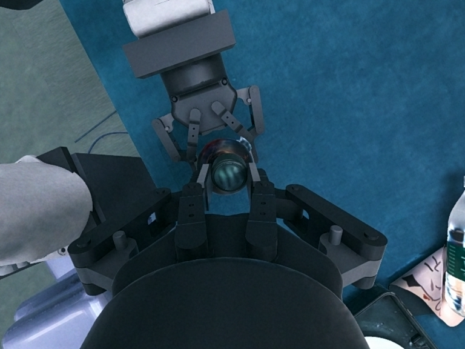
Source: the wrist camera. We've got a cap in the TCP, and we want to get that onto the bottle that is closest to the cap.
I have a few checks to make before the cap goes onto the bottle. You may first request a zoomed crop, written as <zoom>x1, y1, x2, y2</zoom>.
<zoom>190, 110, 290, 210</zoom>
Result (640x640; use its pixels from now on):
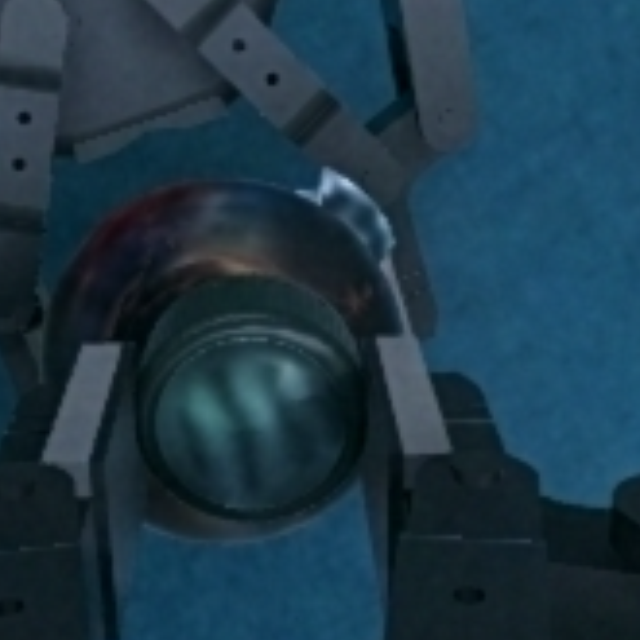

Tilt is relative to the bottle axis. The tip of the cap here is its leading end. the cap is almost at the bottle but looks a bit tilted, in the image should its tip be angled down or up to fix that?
its tip should be angled down.

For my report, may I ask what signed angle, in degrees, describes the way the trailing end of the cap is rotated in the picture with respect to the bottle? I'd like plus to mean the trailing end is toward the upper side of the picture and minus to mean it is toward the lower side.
-23°

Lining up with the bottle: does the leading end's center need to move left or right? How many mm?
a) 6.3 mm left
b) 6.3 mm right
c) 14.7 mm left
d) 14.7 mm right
a
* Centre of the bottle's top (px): [208, 368]
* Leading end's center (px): [251, 373]
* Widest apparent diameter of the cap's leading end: 217 px
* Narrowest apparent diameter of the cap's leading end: 197 px
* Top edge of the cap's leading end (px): [251, 271]
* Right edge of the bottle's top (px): [298, 368]
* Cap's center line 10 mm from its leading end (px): [251, 406]
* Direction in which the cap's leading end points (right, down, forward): [-0.01, -0.43, 0.90]

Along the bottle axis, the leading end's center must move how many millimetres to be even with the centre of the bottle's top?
Hard to tell when looking along the axis: probably 1 to 22 mm. A look from the side would help.
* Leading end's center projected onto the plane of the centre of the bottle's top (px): [253, 371]
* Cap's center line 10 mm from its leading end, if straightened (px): [250, 375]
